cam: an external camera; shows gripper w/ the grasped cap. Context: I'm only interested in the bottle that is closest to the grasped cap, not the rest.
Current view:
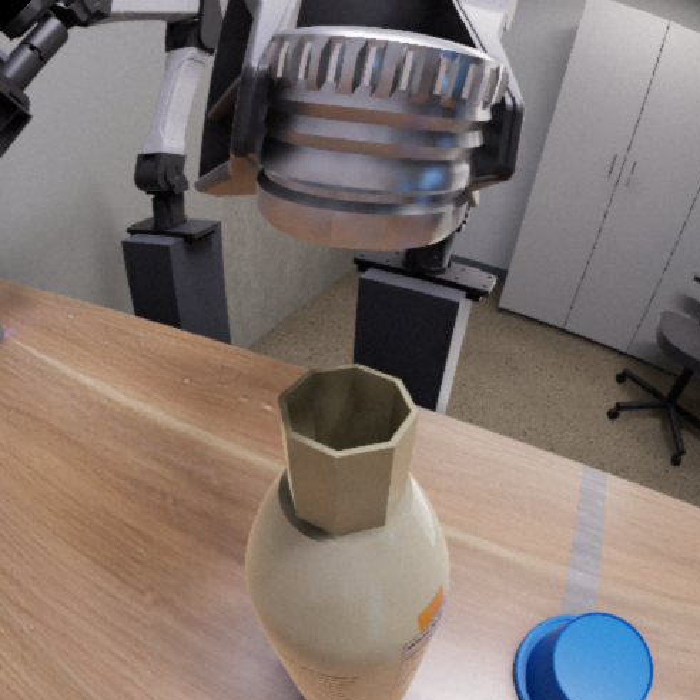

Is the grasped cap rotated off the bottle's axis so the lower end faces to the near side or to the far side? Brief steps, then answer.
If it were straight, the grasped cap would be seen about 76° from end-on
It's seen about 69° from end-on
Its back end leans 76 - 69 = 7° to the near side, so its lower end points to the far side
So: far side
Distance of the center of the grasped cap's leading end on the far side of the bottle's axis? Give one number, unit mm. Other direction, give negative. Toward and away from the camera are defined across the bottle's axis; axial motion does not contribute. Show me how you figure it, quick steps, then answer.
Lower end at [359, 207], bottle at [347, 404]
Gap along the axis ≈ 36.1 mm
Pushed straight on, it lands at [346, 381]
Its miss has a component of 22.6 px to the far side
Scale that way ≈ 3.13 px/mm
Offset = 22.6 / 3.13 = 7.2 mm
So: 7.2
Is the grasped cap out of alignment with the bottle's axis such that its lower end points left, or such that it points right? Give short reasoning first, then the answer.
Lower end at [359, 207]
20 mm back along its center line: [380, 90]
If it were straight, that would be at [376, 89]
The difference has a component of 4.0 px right
At about 6.88 px/mm, that's 4.0 / 6.88 = 0.6 mm
Its back end leans asin(0.6 / 20) = 2° that way, so its lower end points left
So: left
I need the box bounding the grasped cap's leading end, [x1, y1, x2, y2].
[257, 177, 458, 253]
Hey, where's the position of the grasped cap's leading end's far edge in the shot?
[363, 178]
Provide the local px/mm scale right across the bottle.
5.1
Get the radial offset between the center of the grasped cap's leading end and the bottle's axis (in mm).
7.2
